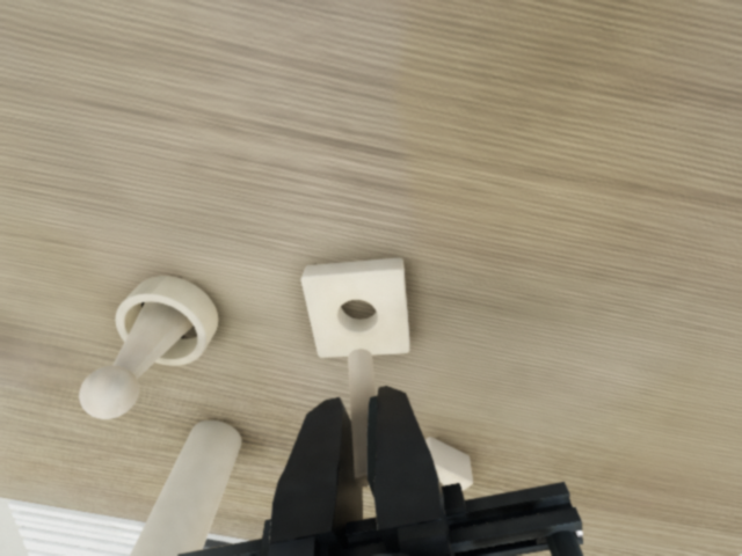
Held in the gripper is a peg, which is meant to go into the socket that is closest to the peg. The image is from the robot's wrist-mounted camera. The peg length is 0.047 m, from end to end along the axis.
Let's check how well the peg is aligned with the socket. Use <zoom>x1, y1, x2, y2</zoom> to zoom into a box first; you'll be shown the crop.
<zoom>230, 200, 470, 440</zoom>
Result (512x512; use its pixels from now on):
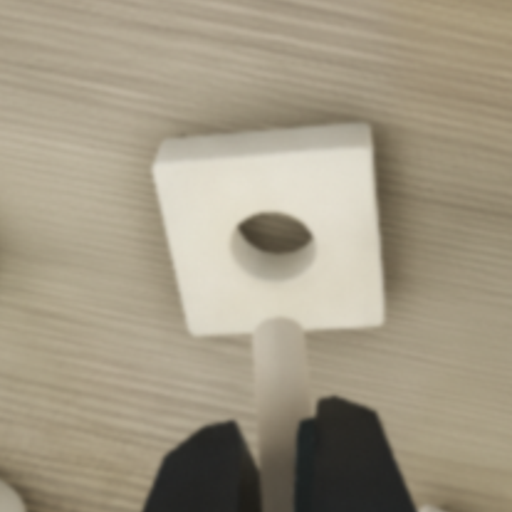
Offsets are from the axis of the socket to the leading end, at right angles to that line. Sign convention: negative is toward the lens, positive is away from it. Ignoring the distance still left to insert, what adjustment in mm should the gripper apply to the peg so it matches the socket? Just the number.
6.6
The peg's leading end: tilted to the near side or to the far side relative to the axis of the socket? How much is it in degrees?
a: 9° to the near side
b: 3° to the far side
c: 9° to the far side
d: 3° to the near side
a
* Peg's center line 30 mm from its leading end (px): (290, 489)
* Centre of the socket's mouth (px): (273, 249)
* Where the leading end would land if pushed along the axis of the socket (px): (291, 225)
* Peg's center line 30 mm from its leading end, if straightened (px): (260, 468)
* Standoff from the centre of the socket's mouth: 32.2 mm
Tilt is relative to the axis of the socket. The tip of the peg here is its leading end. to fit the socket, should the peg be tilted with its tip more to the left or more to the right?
right
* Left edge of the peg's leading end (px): (252, 331)
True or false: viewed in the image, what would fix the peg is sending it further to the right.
False
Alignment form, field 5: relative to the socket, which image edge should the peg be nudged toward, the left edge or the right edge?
Left edge
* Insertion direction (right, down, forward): [0.06, -0.52, 0.85]
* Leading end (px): (278, 331)
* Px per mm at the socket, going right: 4.9
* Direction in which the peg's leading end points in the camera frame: [-0.08, -0.66, 0.75]
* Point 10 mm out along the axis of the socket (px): (268, 279)
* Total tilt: 13°
